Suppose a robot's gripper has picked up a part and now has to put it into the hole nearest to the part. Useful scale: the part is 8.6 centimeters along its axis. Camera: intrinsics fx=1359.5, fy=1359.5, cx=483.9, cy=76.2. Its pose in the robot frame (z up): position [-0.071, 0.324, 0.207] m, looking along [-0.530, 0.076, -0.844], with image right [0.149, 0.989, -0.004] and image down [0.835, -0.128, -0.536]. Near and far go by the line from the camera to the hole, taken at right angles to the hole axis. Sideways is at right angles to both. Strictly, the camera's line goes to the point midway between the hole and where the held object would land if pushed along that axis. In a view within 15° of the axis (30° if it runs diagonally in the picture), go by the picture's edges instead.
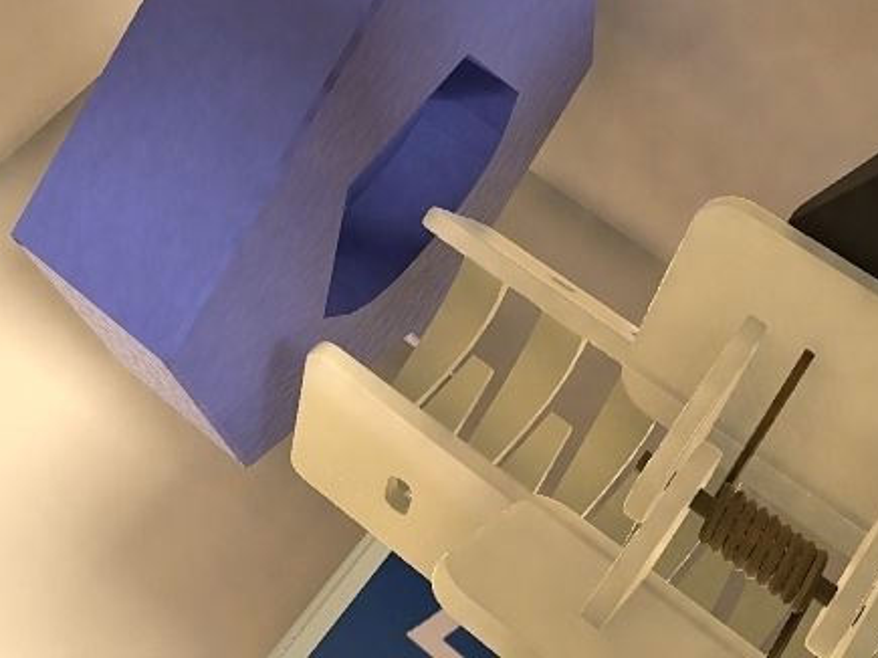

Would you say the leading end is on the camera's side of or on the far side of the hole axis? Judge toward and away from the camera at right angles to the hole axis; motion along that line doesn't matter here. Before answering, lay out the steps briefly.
Leading end at (384, 324), hole at (422, 183)
Gap along the axis ≈ 7.6 mm
Pushed straight in, it lands at (329, 283)
Its miss has a component of 15.8 px towards the camera
Scale that way ≈ 3.05 px/mm
Offset = 15.8 / 3.05 = 5.2 mm
=> camera's side
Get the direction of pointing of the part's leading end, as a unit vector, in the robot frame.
[-0.72, -0.69, -0.01]
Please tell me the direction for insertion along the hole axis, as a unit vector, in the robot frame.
[-0.73, -0.69, 0.00]
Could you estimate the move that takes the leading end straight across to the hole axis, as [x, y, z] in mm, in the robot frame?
[-10.6, 11.2, -0.4]
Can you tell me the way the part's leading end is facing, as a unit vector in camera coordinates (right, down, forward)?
[-0.79, -0.50, 0.34]
